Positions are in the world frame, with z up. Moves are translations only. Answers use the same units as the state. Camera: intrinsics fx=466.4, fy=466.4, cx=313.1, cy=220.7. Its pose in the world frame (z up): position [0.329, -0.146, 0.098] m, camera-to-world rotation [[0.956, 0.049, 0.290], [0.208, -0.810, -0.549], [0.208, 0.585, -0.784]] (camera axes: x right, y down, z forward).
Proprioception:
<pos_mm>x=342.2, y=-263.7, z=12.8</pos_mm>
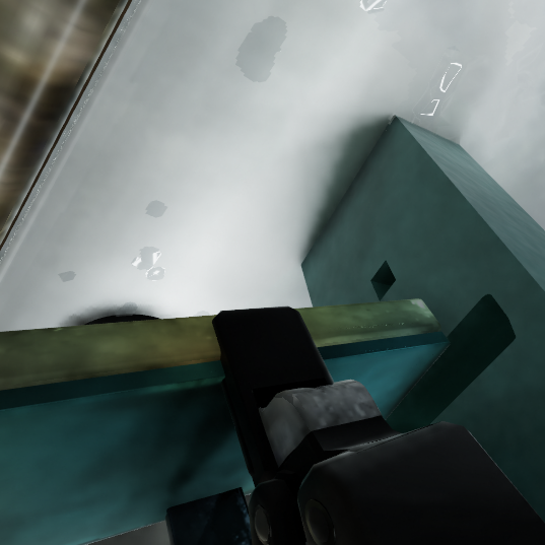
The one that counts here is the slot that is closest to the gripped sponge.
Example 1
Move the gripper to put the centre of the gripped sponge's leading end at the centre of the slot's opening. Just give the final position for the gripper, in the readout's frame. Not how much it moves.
x=359.8, y=-261.6, z=14.6
